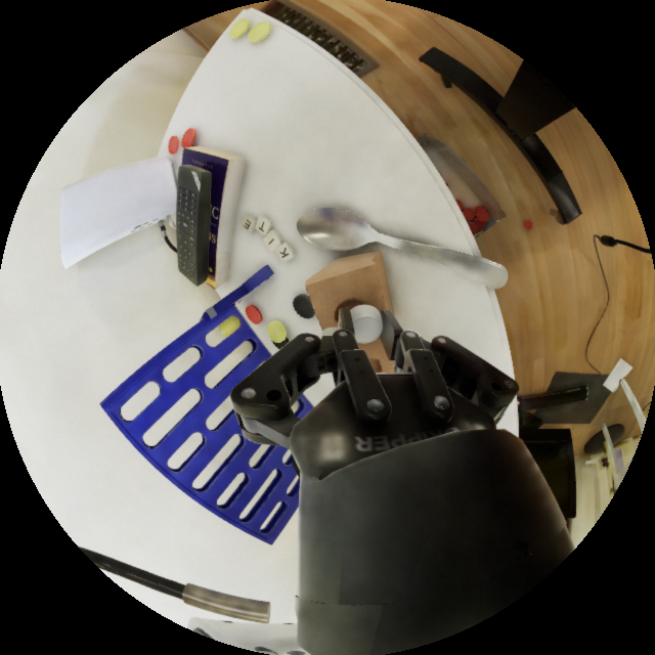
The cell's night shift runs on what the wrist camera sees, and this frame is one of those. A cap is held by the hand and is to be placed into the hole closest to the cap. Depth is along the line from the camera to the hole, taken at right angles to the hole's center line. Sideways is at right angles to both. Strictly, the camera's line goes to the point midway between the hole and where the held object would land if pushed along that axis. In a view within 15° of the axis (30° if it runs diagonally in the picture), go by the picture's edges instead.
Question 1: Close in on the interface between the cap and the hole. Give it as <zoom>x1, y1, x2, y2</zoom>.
<zoom>300, 260, 410, 370</zoom>
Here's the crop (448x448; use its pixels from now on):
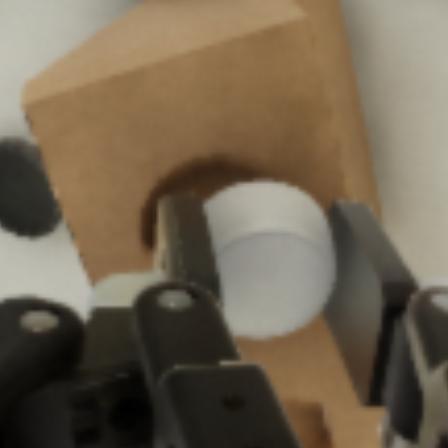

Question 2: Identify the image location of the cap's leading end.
(256,244)

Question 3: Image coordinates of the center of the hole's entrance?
(214,225)

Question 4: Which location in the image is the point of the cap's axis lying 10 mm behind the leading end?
(263,276)

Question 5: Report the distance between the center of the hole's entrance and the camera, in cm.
18.6 cm

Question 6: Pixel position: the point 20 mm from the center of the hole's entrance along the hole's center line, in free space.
(232,273)

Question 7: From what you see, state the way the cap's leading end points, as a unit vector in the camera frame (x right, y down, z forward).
[-0.01, -0.60, 0.80]

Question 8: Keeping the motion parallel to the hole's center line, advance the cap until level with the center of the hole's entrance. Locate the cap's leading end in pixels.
(244,217)

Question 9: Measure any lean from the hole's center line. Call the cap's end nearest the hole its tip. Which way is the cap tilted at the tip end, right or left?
Right

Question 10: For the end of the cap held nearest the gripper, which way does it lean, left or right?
left

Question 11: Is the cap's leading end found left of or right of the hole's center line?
right

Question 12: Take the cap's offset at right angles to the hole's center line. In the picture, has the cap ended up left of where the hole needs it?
No
